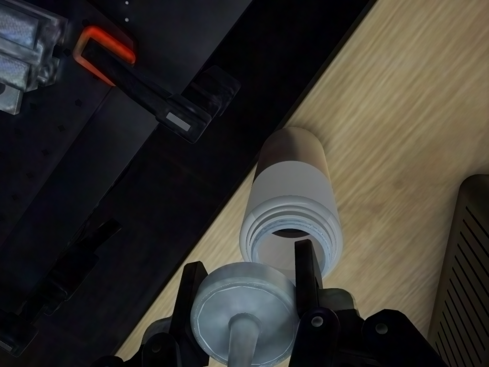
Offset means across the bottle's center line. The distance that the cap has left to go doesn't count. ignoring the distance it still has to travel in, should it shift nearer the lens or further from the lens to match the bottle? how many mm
nearer the lens, 2 mm
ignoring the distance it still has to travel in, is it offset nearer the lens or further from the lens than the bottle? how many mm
further from the lens, 2 mm
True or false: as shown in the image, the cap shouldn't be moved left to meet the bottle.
True
